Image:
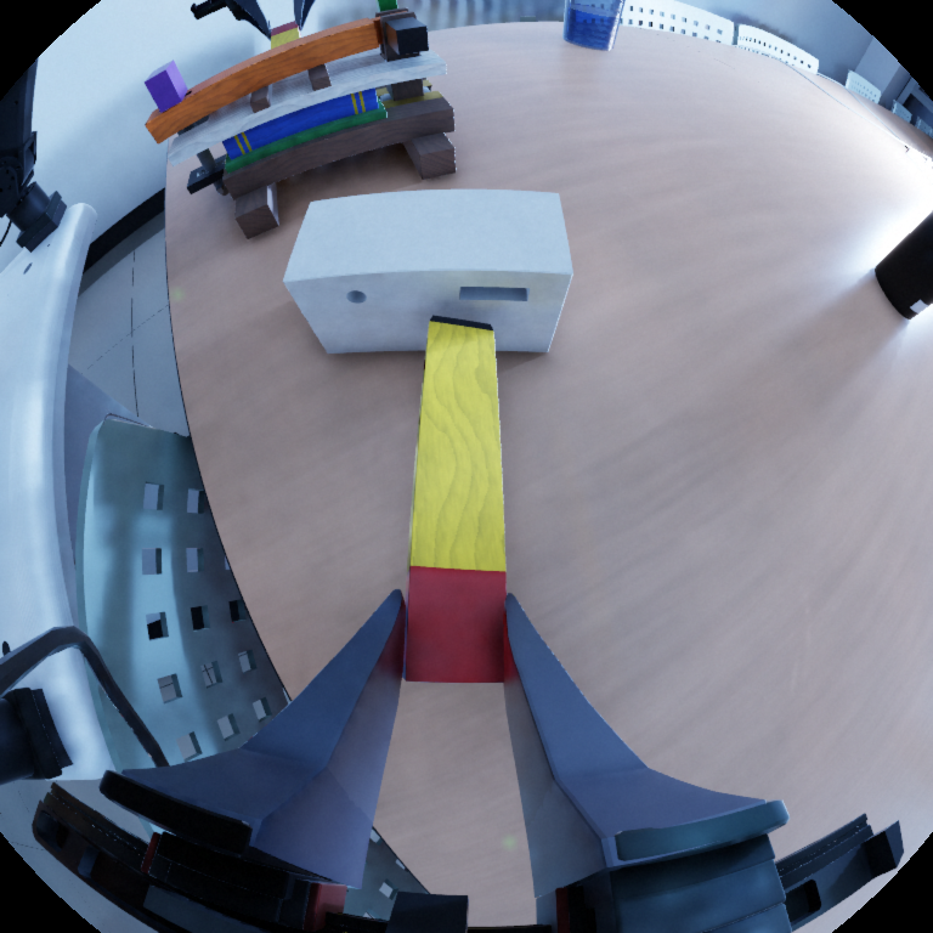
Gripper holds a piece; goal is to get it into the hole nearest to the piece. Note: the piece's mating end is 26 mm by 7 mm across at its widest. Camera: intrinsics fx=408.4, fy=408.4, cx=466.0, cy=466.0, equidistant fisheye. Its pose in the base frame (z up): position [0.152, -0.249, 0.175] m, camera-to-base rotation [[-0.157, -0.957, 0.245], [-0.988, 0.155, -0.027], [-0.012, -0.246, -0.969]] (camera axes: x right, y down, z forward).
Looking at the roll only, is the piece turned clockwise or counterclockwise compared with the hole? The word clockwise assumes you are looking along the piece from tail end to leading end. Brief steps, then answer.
Across its leading end, its midline runs from [431, 315] to [490, 324]
Matched to the hole, that would run from [431, 320] to [491, 320]
So it's rolled about 12° clockwise
=> Clockwise
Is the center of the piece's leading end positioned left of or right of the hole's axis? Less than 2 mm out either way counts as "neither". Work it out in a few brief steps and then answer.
Leading end at [461, 320], hole at [494, 293]
Gap along the axis ≈ 7.6 mm
Pushed straight in, it lands at [462, 305]
Its miss has a component of 32.0 px left
Scale that way ≈ 2.49 px/mm
Offset = 32.0 / 2.49 = 12.9 mm
=> Left
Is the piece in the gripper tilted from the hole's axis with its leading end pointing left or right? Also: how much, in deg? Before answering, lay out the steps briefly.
Leading end at [461, 320]
50 mm back along its center line: [458, 423]
If it were straight, that would be at [458, 437]
The difference has a component of 0.9 px right
At about 2.91 px/mm, that's 0.9 / 2.91 = 0.3 mm
Its tail end leans asin(0.3 / 50) = 0° that way
=> 0°
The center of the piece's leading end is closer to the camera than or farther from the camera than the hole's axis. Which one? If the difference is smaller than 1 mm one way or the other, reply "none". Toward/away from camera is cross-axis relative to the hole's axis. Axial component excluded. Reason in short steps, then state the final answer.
Leading end at [461, 320], hole at [494, 293]
Gap along the axis ≈ 7.6 mm
Pushed straight in, it lands at [462, 305]
Its miss has a component of 11.9 px farther from the camera
Scale that way ≈ 1.48 px/mm
Offset = 11.9 / 1.48 = 8.0 mm
=> Farther
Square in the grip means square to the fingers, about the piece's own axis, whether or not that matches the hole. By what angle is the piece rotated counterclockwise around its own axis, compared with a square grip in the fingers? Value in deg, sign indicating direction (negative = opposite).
-13
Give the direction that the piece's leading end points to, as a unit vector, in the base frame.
[0.96, -0.17, -0.22]
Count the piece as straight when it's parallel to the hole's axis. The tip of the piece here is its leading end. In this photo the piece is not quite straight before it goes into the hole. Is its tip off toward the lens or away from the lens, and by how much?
Away from the lens, 13°
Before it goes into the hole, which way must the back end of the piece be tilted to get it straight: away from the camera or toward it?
The back end must be tilted 13° away from the camera.
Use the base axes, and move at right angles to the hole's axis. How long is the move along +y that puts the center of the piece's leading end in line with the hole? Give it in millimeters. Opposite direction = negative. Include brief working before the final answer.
Move right ≈ 12.9 mm, along [-0.17, -0.98, 0.01]
Move farther from the camera ≈ -8.1 mm, along [0.00, -0.01, -1.00]
y: 12.9 × -0.98 + -8.1 × -0.01 = -12.6 mm
=> -12.6
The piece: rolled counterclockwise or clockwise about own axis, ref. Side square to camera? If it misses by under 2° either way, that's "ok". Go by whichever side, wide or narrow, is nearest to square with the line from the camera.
Clockwise
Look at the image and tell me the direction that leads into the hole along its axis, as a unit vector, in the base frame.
[0.98, -0.17, 0.00]
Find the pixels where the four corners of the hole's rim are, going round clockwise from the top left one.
[458, 286], [530, 288], [527, 301], [459, 299]
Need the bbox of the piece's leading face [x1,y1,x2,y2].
[431, 314, 491, 326]
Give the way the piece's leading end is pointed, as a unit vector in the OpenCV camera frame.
[0.02, -0.89, 0.45]
